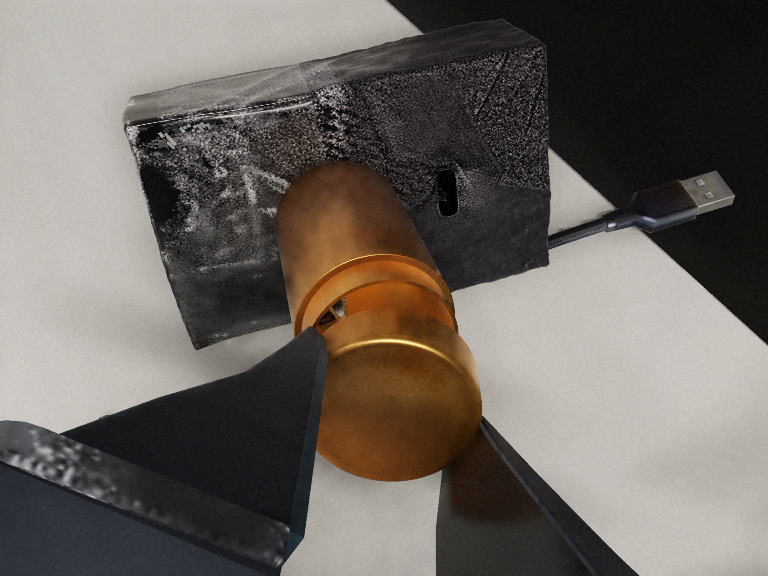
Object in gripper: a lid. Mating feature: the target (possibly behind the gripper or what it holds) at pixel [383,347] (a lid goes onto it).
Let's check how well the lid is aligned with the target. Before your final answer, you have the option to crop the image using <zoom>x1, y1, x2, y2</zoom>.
<zoom>170, 220, 480, 530</zoom>
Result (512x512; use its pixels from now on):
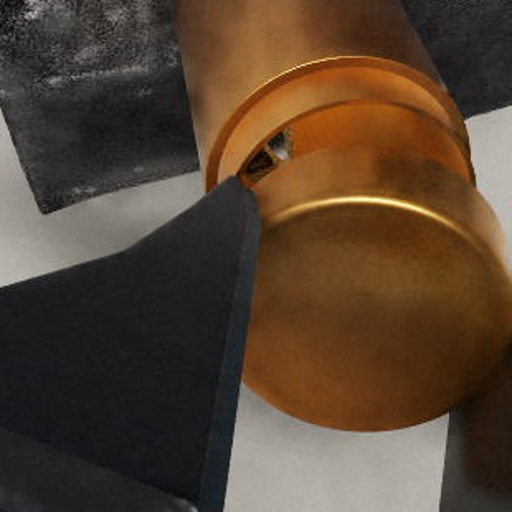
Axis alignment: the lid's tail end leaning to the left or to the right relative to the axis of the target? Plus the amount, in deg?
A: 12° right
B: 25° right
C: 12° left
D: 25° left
C
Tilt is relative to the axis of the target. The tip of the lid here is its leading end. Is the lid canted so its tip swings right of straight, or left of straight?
Right
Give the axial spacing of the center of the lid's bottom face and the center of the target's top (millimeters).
5 mm
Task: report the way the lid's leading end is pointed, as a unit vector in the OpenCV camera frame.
[0.03, -0.49, 0.87]
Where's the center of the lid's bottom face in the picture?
[365, 266]
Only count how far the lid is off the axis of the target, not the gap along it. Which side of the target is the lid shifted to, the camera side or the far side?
The far side, 4 mm.
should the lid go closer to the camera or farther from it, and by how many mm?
closer to the camera, 4 mm
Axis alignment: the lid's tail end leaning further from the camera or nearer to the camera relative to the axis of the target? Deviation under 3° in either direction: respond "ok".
Nearer
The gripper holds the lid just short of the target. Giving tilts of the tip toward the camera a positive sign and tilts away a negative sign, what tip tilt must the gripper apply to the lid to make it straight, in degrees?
+5°
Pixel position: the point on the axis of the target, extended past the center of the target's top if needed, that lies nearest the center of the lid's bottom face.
[362, 237]
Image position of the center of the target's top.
[352, 210]
